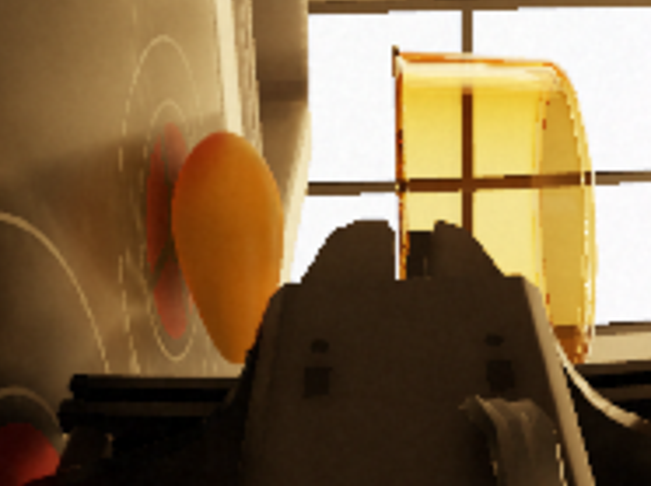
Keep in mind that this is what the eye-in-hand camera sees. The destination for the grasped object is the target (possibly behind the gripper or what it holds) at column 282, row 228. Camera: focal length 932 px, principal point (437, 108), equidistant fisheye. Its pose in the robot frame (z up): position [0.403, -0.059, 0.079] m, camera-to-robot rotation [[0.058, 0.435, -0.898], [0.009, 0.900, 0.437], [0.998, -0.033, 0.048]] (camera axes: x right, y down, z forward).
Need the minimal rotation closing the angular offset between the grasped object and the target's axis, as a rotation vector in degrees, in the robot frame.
[0, 0, 0]
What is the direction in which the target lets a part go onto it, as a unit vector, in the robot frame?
[0.00, 0.00, -1.00]
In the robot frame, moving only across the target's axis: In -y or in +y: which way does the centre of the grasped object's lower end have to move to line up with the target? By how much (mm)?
-y, 0.5 mm
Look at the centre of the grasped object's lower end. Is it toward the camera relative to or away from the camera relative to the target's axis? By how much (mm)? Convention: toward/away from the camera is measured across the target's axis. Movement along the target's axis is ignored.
Can't tell exactly from this view: somewhere between 22.0 mm toward and 6.0 mm away. A closer look or another angle would help.
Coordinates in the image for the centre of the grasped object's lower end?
(397, 232)
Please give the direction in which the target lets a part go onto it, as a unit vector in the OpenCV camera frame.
[-1.00, 0.03, -0.05]
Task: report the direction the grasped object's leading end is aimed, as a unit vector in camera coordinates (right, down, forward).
[-1.00, 0.03, -0.05]
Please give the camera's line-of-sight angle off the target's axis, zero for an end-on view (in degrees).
83 deg
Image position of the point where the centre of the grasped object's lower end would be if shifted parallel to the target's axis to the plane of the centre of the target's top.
(281, 236)
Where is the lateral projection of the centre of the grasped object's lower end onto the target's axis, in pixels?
(397, 225)
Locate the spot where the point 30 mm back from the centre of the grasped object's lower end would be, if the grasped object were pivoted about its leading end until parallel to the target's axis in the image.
(528, 227)
